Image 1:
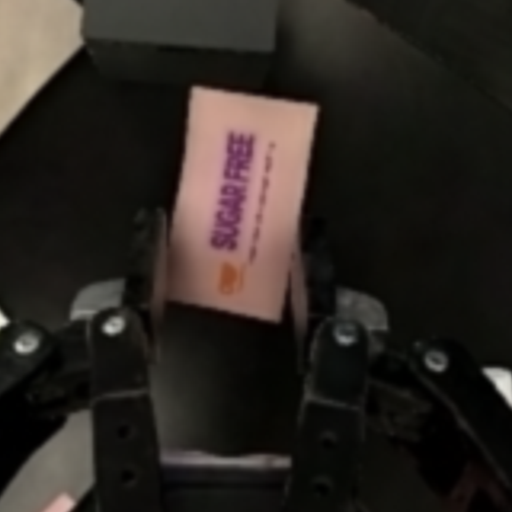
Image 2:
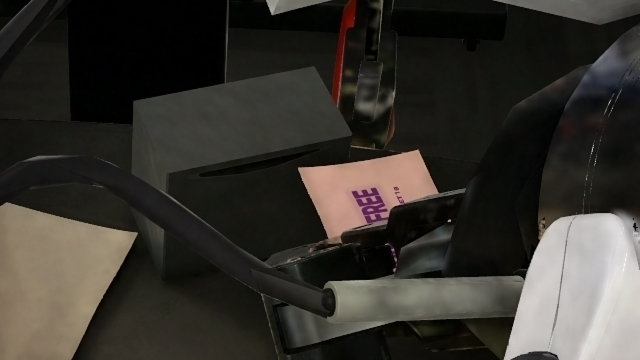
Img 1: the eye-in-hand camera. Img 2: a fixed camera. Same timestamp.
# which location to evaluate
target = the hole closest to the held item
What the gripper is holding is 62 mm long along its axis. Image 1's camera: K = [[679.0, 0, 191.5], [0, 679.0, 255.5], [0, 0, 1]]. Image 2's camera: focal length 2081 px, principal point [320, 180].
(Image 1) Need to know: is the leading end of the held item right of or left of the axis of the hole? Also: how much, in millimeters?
right, 23.7 mm
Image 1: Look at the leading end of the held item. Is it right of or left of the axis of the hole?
right
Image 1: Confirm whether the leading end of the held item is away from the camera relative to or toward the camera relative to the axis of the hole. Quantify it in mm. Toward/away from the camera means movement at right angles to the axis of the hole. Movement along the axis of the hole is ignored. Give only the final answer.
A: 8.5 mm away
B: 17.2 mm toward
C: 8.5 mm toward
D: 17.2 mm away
C
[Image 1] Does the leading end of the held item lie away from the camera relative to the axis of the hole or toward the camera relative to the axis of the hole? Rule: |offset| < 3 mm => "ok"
toward
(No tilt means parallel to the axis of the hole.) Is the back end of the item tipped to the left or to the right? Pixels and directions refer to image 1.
left
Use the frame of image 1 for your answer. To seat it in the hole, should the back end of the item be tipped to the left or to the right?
right
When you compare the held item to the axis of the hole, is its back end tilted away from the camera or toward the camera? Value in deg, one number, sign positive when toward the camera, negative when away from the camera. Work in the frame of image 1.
-1
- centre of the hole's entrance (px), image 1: [175, 49]
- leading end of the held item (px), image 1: [254, 95]
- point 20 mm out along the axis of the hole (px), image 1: [170, 117]
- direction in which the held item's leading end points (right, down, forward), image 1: [0.16, -0.99, -0.02]
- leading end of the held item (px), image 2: [358, 160]
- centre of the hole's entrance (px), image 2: [259, 165]
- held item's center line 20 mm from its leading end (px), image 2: [380, 210]
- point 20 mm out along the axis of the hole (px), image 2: [284, 213]
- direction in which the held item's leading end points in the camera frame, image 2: [-0.29, -0.69, 0.66]
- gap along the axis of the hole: 13.6 mm
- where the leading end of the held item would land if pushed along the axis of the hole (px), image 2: [340, 128]
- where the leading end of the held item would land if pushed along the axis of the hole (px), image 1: [259, 47]
